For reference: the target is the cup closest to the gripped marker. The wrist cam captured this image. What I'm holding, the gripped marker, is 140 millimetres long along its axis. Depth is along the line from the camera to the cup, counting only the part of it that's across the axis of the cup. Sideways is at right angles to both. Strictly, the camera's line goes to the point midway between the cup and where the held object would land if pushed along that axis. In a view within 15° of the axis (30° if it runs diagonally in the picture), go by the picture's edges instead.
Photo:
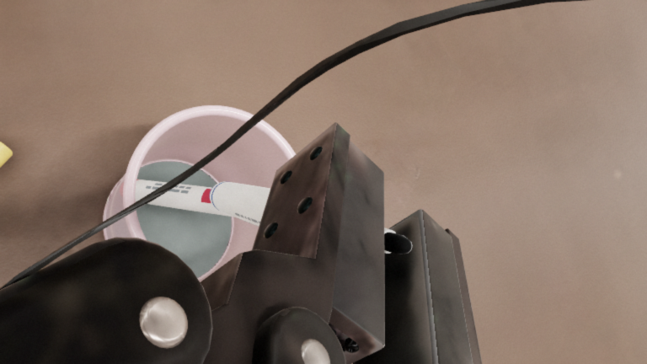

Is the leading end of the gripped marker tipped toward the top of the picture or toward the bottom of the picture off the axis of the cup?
up

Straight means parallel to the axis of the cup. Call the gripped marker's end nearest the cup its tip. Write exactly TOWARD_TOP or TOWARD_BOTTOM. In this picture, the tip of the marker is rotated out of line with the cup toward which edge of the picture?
TOWARD_TOP

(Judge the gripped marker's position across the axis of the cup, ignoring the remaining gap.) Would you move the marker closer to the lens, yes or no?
No

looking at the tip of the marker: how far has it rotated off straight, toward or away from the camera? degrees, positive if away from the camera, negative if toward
+10°

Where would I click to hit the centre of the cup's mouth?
(227, 197)

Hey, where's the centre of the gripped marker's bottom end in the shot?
(221, 195)

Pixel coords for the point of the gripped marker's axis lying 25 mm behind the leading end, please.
(237, 200)

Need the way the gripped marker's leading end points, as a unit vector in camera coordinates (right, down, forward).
[-0.45, -0.05, 0.89]

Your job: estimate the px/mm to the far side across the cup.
2.0

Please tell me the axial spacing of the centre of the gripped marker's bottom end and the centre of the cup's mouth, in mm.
1.4

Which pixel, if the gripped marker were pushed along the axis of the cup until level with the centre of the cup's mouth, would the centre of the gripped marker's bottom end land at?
(220, 196)

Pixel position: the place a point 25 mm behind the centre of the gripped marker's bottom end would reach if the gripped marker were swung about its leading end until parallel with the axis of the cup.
(241, 185)

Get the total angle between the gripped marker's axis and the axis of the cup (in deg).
14
